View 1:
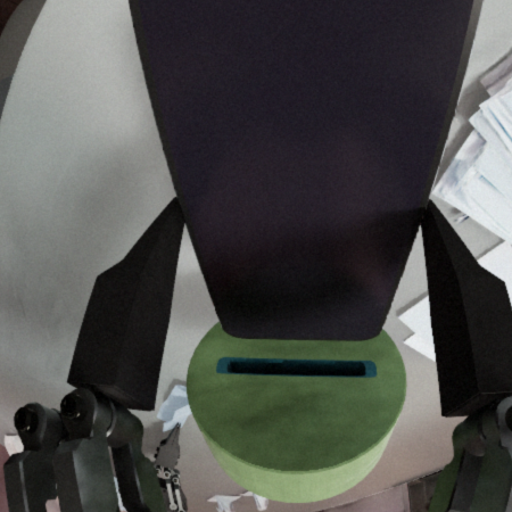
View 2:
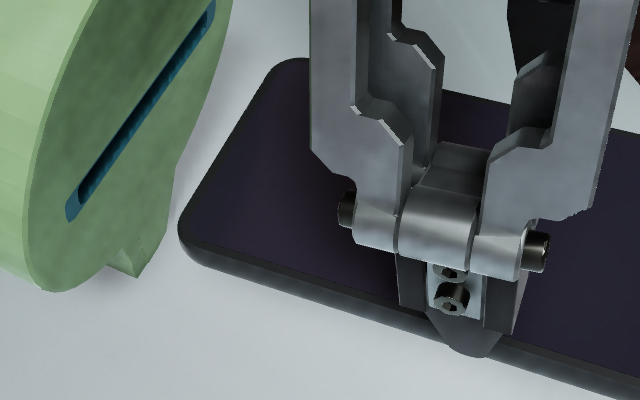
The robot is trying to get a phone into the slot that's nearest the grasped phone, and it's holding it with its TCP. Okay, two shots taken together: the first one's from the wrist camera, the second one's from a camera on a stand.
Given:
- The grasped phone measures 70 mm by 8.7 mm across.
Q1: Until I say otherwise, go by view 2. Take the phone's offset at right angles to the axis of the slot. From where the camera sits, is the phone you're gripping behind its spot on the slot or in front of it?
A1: In front

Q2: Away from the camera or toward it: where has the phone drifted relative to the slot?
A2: Toward it

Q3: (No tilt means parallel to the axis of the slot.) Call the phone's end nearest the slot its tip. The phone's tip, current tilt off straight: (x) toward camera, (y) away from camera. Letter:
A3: y

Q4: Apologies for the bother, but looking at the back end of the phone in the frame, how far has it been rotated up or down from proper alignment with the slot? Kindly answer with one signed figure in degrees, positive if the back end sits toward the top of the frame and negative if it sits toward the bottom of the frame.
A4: +8°

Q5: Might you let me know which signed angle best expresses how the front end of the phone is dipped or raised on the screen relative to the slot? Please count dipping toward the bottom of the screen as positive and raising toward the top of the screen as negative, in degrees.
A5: +8°

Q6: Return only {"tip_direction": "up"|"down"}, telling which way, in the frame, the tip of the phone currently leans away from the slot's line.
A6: {"tip_direction": "down"}

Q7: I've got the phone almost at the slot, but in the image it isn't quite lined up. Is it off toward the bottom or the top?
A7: bottom
